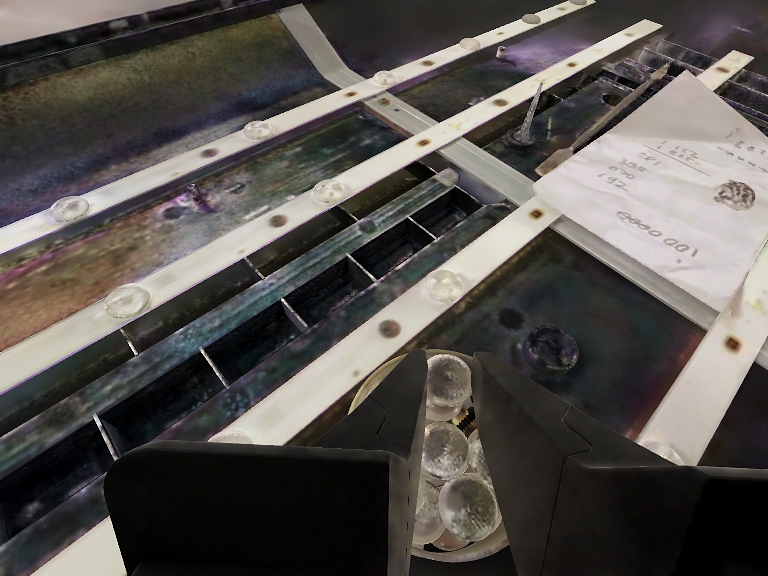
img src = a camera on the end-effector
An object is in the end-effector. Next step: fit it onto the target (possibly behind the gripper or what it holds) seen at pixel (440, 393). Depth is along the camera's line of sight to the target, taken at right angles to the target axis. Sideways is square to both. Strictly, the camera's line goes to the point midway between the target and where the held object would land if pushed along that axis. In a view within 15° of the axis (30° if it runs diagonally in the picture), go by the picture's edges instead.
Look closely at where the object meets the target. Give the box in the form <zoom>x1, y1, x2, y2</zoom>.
<zoom>390, 330, 500, 440</zoom>
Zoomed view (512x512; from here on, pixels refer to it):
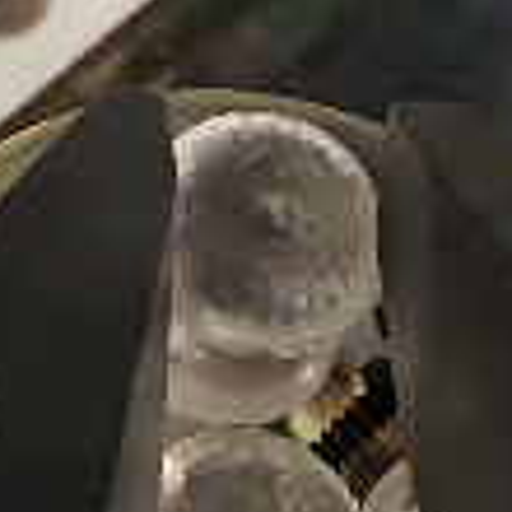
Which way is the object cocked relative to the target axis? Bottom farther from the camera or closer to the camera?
Farther
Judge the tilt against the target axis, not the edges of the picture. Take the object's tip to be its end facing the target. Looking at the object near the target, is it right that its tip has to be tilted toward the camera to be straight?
Yes
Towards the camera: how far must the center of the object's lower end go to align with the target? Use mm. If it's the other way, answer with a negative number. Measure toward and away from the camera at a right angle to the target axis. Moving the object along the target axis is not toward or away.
+0.1
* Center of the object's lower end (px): (259, 235)
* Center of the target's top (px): (232, 294)
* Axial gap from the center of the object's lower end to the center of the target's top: 10.3 mm
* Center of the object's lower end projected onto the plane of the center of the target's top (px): (233, 294)
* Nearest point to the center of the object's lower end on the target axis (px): (258, 236)
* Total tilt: 6 deg
